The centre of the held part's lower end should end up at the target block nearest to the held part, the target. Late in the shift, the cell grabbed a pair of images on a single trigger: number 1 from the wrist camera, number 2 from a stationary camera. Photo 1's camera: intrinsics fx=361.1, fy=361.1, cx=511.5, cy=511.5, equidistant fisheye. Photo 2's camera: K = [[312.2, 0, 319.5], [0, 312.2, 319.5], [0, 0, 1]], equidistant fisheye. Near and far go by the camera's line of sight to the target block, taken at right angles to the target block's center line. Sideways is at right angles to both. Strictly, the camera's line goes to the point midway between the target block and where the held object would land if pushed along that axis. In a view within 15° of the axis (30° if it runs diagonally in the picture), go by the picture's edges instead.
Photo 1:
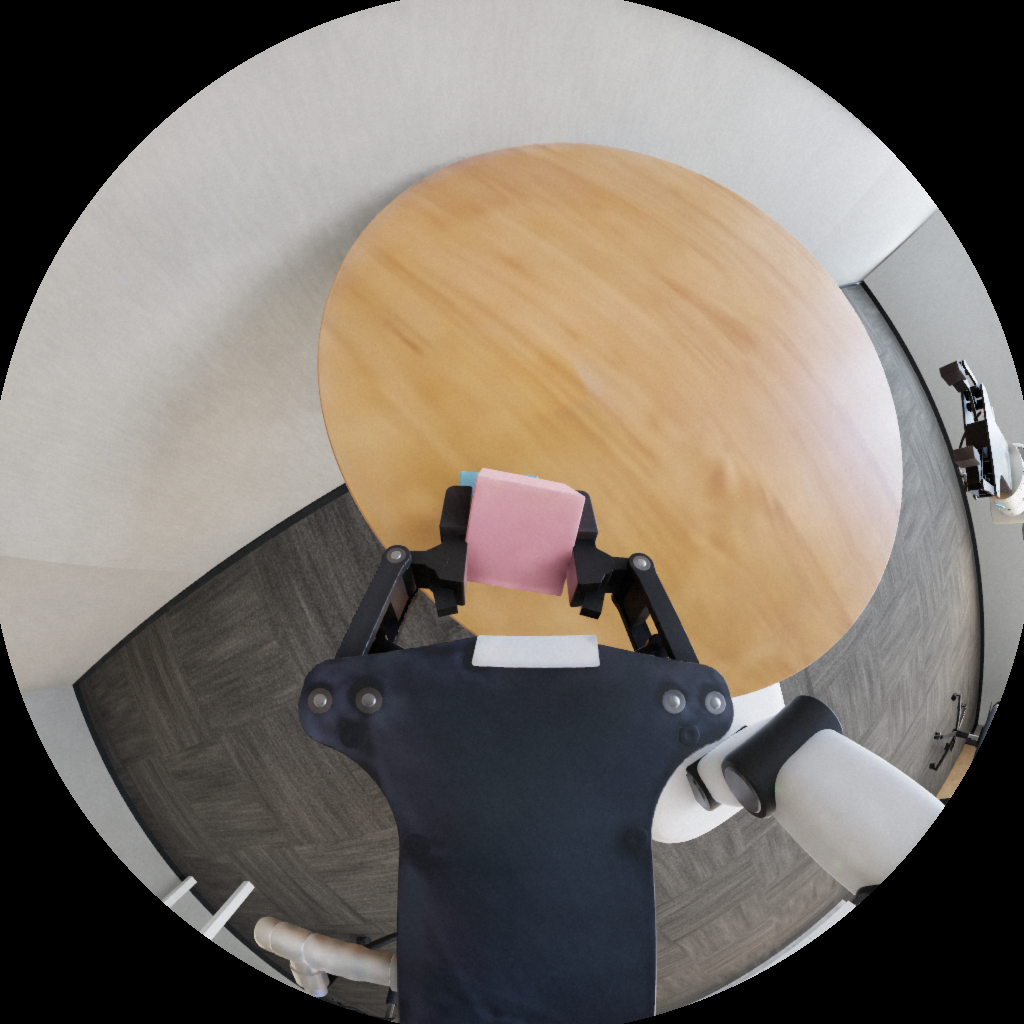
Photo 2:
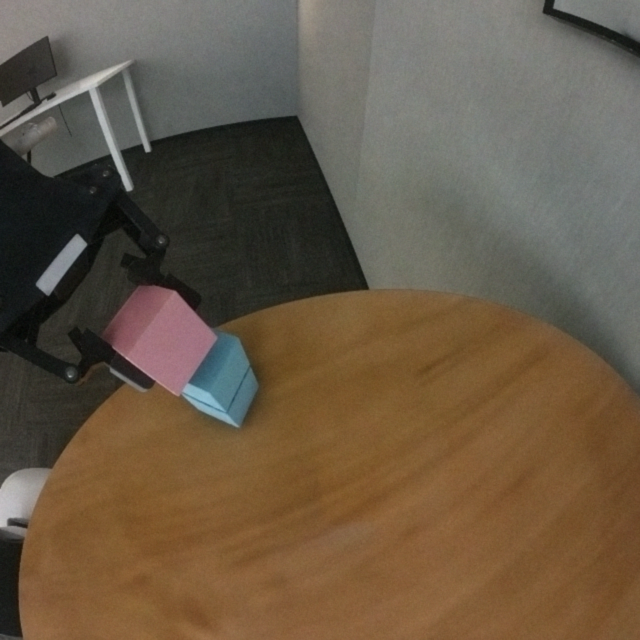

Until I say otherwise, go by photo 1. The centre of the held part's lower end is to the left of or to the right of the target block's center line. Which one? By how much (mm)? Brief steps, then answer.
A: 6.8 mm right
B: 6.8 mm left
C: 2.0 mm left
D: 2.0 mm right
Leading end at (515, 517), target block at (496, 511)
Gap along the axis ≈ 7.2 mm
Pushed straight on, it lands at (514, 519)
Its miss has a component of 18.1 px right
Scale that way ≈ 2.68 px/mm
Offset = 18.1 / 2.68 = 6.8 mm
So: A
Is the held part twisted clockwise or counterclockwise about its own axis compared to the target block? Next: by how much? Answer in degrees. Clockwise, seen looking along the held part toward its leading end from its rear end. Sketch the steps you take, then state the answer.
Across its leading end, its midline runs from (473, 509) to (556, 524)
Matched to the target block, that would run from (473, 514) to (557, 519)
So it's rolled about 7° clockwise
So: Clockwise, 7 degrees
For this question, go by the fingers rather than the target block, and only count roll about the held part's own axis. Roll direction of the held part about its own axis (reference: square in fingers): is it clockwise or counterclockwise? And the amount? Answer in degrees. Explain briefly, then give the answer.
Across its leading end, its midline runs from (473, 509) to (556, 524)
Square in the fingers, that would run from (473, 515) to (557, 518)
So it's rolled about 8° clockwise
So: Clockwise, 8 degrees
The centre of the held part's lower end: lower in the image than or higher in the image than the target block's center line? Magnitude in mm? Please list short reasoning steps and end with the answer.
Leading end at (515, 517), target block at (496, 511)
Gap along the axis ≈ 7.2 mm
Pushed straight on, it lands at (514, 519)
Its miss has a component of 8.0 px toward the bottom of the picture
Scale that way ≈ 2.65 px/mm
Offset = 8.0 / 2.65 = 3.0 mm
So: Lower, 3.0 mm
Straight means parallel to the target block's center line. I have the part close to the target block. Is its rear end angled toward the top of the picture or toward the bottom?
Bottom
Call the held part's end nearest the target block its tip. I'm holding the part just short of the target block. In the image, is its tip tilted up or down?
Up
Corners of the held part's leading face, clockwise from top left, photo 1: (481, 467), (565, 483), (547, 563), (466, 549)
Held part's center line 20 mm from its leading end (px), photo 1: (519, 530)
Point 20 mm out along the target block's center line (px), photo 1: (496, 501)
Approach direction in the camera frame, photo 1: [-0.04, 0.16, 0.99]
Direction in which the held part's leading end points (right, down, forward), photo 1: [-0.04, -0.19, 0.98]
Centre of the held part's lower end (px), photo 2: (179, 356)
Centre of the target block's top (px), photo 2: (196, 352)
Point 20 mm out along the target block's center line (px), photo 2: (182, 330)
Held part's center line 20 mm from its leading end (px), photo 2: (150, 330)
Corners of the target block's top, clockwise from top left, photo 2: (187, 317), (239, 336), (208, 393), (156, 368)
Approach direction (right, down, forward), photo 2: [-0.02, 0.54, 0.84]
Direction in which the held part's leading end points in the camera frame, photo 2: [0.31, 0.59, 0.74]
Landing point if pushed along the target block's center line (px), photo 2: (185, 363)
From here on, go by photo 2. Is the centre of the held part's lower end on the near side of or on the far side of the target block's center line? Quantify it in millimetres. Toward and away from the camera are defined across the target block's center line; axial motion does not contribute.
Near side, 0.5 mm
